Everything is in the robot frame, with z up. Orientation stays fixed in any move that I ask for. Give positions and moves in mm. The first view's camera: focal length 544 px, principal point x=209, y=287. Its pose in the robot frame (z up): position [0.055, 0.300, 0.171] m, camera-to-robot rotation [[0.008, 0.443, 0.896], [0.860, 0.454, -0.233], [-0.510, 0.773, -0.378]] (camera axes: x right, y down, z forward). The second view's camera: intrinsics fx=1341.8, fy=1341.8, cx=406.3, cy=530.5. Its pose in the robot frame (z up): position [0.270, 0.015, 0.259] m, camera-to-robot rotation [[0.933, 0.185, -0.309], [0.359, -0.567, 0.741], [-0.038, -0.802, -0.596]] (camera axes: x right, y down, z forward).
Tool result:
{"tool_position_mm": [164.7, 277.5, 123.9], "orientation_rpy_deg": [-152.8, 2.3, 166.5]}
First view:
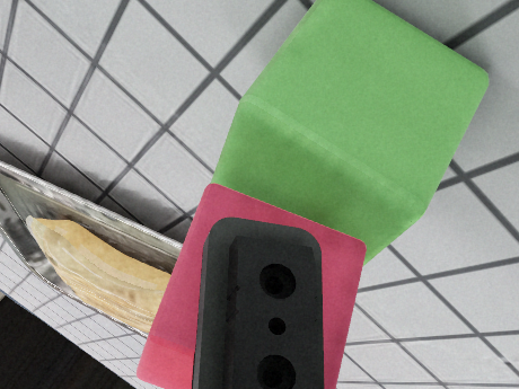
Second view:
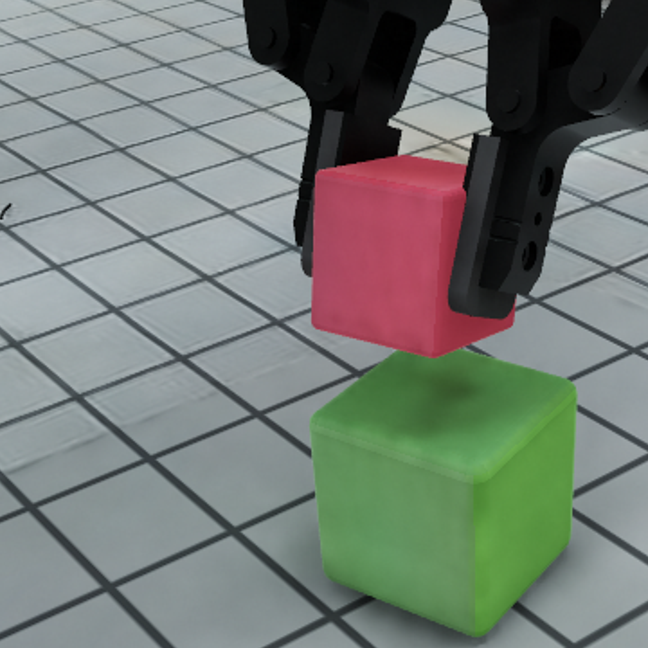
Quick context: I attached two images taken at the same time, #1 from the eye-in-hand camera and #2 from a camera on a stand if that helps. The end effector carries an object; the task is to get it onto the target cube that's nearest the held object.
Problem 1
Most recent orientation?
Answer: [-152.8, 2.3, 166.5]
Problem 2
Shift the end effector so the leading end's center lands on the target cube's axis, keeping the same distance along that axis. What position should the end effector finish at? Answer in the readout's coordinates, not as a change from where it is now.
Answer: [172.0, 277.3, 123.9]
